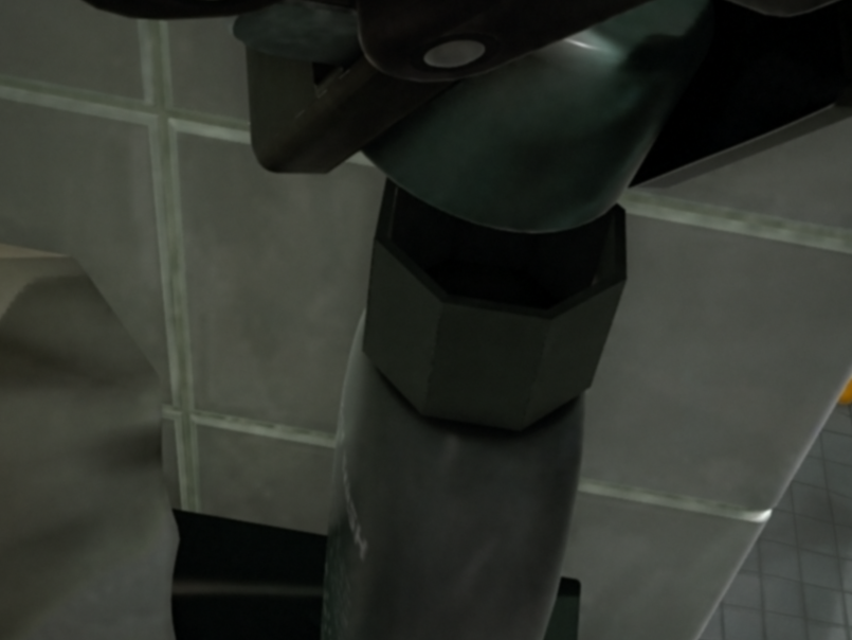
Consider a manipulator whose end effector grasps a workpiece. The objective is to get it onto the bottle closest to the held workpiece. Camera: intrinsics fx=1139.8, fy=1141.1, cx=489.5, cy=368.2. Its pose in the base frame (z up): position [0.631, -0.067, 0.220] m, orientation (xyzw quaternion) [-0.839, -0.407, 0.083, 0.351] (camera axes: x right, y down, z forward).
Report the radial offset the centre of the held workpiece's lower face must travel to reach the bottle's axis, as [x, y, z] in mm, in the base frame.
[5.5, 1.5, 0.0]
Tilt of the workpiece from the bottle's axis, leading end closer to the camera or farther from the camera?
closer
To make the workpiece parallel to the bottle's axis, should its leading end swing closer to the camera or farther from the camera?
farther
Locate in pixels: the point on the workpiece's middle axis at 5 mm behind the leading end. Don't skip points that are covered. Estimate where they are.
[492, 88]
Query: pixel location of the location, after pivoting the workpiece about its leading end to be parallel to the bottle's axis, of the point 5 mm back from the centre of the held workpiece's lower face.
[482, 86]
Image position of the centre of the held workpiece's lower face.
[476, 124]
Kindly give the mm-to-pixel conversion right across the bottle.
8.5
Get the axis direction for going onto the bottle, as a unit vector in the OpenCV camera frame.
[-0.15, 0.66, 0.74]
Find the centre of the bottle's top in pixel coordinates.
[503, 223]
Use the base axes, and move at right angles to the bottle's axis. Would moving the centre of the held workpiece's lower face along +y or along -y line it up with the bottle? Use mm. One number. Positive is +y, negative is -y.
2
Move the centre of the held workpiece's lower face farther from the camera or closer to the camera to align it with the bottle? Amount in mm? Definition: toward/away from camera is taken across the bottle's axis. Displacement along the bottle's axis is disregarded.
closer, 2 mm
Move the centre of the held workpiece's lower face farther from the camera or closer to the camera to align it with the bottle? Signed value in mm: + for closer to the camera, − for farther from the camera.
2
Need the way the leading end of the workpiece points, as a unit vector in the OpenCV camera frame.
[-0.35, 0.63, 0.70]
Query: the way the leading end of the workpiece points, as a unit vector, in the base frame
[-0.13, -0.16, -0.98]
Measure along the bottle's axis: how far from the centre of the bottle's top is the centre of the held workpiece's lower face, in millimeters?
11 mm
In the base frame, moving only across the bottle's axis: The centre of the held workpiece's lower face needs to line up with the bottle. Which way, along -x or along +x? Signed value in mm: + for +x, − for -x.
5
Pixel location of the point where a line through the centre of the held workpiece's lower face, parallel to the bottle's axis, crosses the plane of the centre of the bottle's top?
[463, 201]
